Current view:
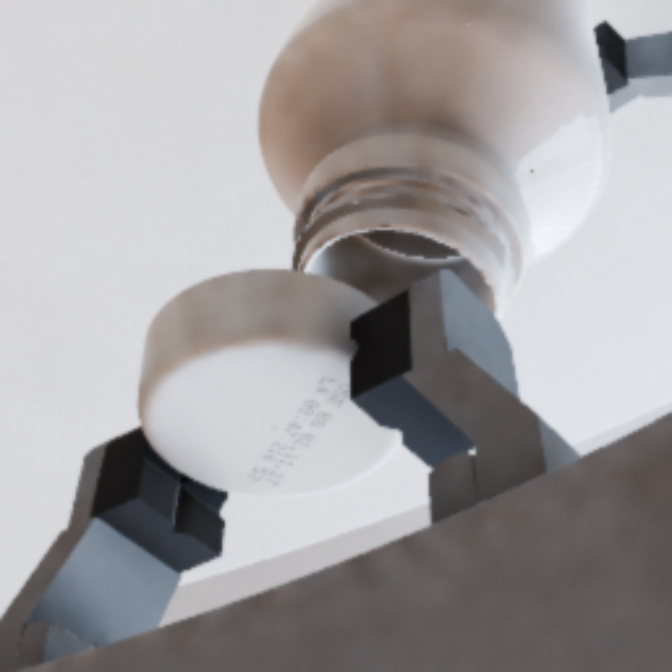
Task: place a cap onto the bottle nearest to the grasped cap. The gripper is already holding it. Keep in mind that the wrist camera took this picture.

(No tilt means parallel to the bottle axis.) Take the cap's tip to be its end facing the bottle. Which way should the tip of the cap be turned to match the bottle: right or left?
Right
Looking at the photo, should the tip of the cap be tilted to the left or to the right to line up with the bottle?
To the right.
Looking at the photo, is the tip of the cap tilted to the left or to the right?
To the left.
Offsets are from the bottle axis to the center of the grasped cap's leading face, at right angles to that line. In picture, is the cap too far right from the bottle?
No
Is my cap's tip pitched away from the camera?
Yes.
